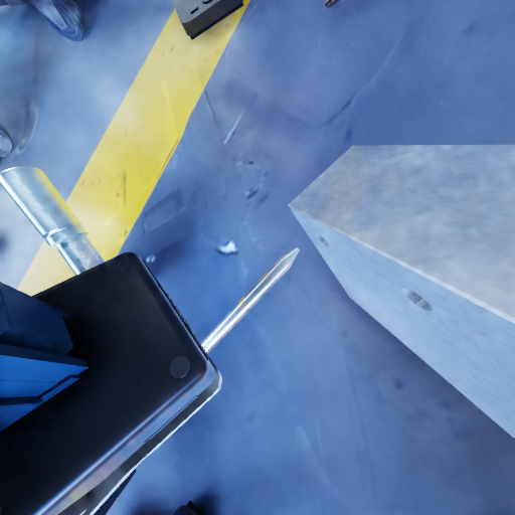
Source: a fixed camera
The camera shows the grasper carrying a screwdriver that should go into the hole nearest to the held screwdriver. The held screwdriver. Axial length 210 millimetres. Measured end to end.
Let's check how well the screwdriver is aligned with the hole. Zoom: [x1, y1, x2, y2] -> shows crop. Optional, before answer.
[250, 200, 360, 310]
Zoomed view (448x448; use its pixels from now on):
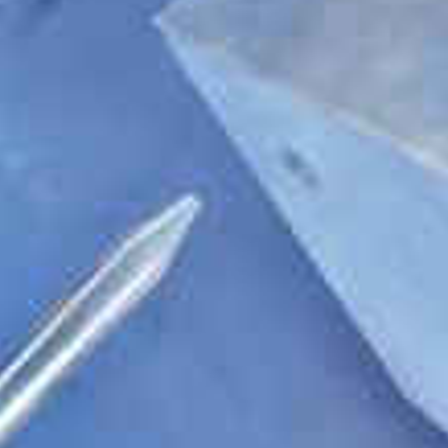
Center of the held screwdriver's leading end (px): [195, 197]
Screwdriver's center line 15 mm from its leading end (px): [93, 303]
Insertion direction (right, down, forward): [0.74, -0.67, -0.06]
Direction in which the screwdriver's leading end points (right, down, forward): [0.67, -0.72, -0.16]
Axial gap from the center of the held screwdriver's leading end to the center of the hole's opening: 7.7 mm
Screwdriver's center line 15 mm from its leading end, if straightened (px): [84, 297]
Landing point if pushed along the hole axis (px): [253, 145]
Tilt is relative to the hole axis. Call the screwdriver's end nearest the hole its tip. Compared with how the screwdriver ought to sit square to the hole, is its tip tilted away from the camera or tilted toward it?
Toward it
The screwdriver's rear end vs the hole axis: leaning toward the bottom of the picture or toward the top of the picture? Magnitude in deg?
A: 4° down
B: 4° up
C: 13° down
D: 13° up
A
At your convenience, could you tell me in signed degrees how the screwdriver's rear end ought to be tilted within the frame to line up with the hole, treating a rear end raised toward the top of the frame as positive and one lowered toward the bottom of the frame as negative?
+4°
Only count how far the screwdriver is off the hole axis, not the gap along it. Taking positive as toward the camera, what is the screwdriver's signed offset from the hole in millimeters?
-7.2 mm
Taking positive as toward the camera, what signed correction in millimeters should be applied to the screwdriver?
+7.2 mm
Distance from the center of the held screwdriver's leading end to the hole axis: 8.1 mm
